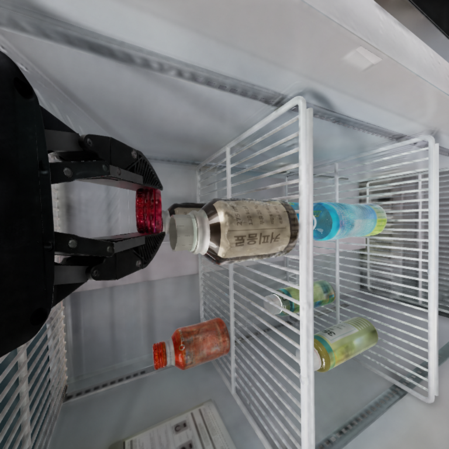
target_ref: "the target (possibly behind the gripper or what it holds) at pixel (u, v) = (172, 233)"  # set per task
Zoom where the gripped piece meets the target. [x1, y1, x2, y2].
[90, 150, 210, 270]
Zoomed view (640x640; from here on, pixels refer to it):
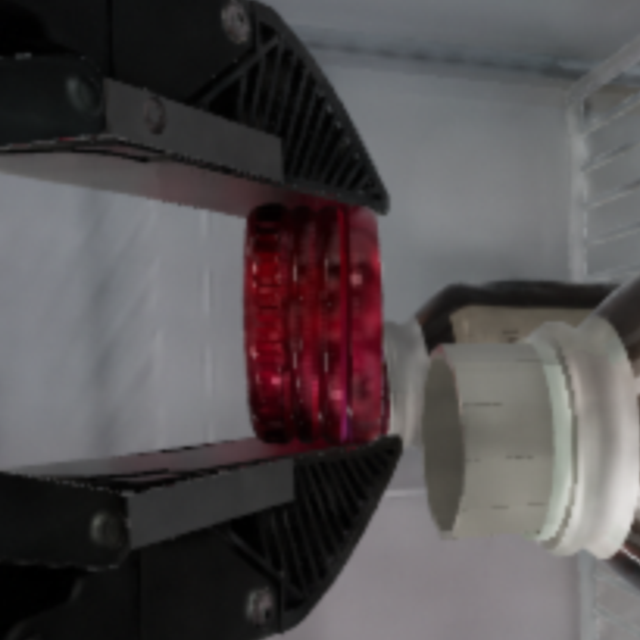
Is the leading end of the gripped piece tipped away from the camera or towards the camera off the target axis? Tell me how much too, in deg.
towards, 6°
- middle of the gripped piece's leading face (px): (378, 325)
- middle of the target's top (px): (441, 443)
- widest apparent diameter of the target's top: 196 px
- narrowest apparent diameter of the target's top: 44 px
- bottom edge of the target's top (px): (444, 542)
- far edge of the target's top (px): (420, 439)
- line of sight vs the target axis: 78°
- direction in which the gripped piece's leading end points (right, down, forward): [0.94, -0.02, 0.35]
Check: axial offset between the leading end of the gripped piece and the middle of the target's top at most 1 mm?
no
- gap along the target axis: 9.5 mm
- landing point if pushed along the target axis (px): (437, 325)
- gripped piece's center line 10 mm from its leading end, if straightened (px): (313, 326)
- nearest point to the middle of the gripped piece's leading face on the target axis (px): (382, 446)
